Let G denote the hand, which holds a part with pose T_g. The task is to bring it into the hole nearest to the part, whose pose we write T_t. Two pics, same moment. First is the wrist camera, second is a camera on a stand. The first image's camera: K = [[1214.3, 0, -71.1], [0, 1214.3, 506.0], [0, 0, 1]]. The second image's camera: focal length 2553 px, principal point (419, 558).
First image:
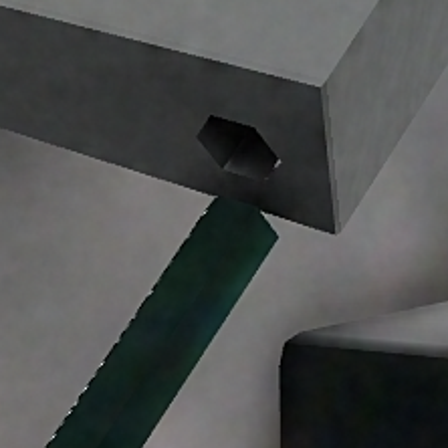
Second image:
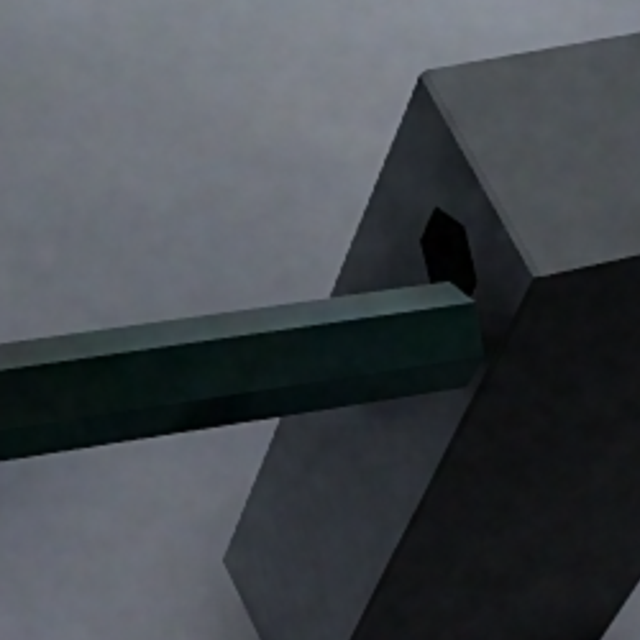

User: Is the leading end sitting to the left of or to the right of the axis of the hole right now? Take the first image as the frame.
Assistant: right

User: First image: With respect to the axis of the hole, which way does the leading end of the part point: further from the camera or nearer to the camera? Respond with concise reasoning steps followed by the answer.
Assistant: If it were straight, the part would be seen about 62° from end-on
It's seen about 58° from end-on
Its rear end leans 62 - 58 = 4° nearer to the camera, so its leading end points further from the camera
Answer: further

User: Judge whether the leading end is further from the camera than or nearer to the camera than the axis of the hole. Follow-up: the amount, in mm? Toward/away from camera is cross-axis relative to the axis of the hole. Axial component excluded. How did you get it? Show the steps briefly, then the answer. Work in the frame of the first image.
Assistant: The first image: leading end at (240, 225), hole at (237, 149)
The second image: leading end at (458, 334), hole at (448, 261)
Let g be the gap along the axis, d the offset away from the first image's camera, and s the offset to the right in the first image
s ≈ 4.0 mm
In the first image it looks 5.5 mm out along the axis: 0.86 g + 0.51 d - 0.01 s = 5.5
In the second image it looks 5.5 mm across the axis (down is positive): 1.0 d - 0.1 s = 5.5
Solving: g = 2.9 mm, d = 5.9 mm
Answer: 5.9 mm further
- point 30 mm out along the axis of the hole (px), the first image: (59, 417)
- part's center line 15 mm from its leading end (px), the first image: (159, 347)
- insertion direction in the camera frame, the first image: [0.55, -0.82, 0.17]
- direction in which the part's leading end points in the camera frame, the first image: [0.55, -0.80, 0.23]
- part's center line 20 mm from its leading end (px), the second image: (212, 370)
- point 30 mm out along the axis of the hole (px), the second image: (87, 338)
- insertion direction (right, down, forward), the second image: [0.86, -0.24, 0.44]
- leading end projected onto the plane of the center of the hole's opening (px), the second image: (491, 326)
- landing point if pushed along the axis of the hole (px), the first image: (256, 200)
